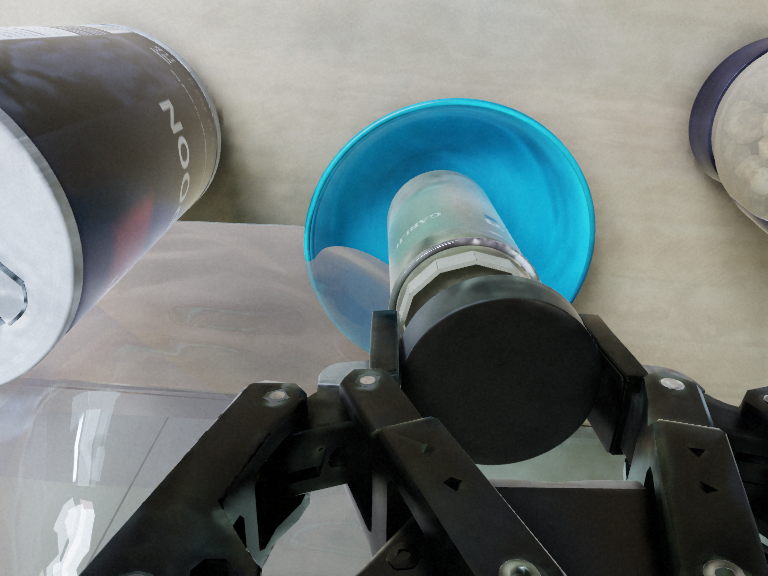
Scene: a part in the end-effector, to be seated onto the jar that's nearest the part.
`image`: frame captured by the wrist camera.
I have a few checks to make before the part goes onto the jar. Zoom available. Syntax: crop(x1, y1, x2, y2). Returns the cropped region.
crop(330, 160, 620, 450)
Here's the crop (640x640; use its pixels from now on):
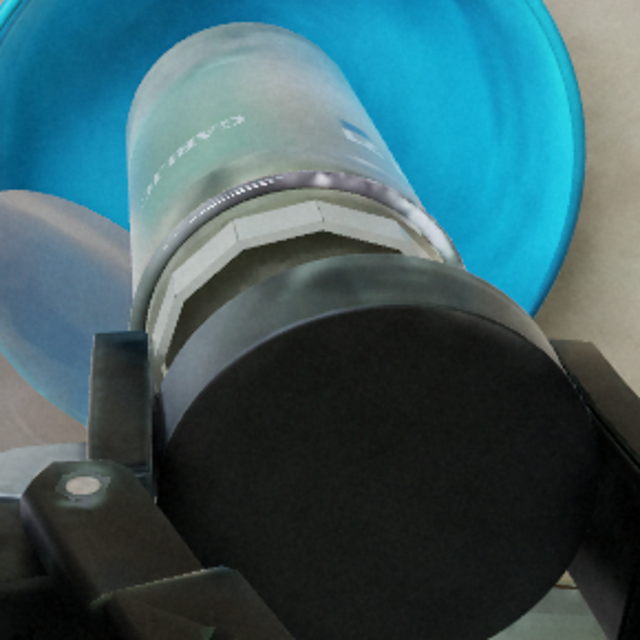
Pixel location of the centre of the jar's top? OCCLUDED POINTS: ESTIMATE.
[311, 369]
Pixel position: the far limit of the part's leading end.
[407, 600]
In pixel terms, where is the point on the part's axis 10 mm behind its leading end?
[373, 490]
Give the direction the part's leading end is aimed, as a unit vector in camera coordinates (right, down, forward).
[-0.01, -0.43, 0.90]
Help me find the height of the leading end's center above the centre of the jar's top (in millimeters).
24.3 mm
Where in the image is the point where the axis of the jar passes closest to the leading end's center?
[341, 466]
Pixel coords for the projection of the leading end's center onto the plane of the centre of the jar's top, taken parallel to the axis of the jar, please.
[325, 348]
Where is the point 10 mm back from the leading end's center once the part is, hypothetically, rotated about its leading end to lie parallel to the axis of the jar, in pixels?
[373, 490]
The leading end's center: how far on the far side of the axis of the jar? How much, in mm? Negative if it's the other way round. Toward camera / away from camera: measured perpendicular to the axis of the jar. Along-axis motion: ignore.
-2.5
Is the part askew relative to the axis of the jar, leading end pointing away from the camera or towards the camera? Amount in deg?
towards, 0.3°
